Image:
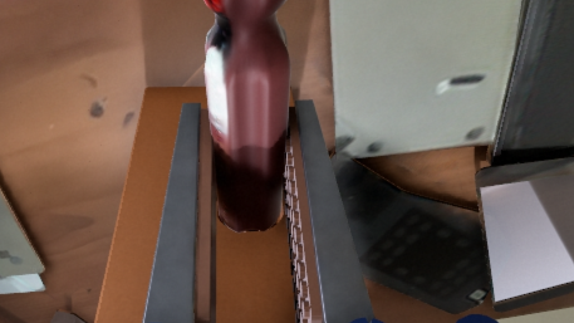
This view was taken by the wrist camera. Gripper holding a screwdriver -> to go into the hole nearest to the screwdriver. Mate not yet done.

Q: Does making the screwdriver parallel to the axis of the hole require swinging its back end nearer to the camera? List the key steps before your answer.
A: If it were straight, the screwdriver would be seen about 45° from end-on
It's seen about 33° from end-on
Its back end leans 45 - 33 = 12° nearer to the camera, so its leading end points further from the camera
Final answer: No

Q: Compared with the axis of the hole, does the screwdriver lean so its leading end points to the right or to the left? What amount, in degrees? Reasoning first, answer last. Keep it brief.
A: Leading end at (250, 207)
50 mm back along its center line: (248, 82)
If it were straight, that would be at (251, 55)
The difference has a component of 2.5 px to the left
At about 4.39 px/mm, that's 2.5 / 4.39 = 0.6 mm
Its back end leans asin(0.6 / 50) = 1° that way, so its leading end points to the right
Final answer: Right, 1 degree

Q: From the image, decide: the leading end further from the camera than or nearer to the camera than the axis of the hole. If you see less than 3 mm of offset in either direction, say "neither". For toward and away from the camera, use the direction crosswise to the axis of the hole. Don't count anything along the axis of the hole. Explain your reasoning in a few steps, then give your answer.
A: Leading end at (250, 207), hole at (250, 205)
Gap along the axis ≈ 11.4 mm
Pushed straight in, it lands at (249, 234)
Its miss has a component of 28.6 px nearer to the camera
Scale that way ≈ 2.35 px/mm
Offset = 28.6 / 2.35 = 12.2 mm
Final answer: Nearer
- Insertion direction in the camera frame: [0.00, 0.80, 0.60]
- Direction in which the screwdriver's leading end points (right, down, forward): [0.02, 0.66, 0.75]
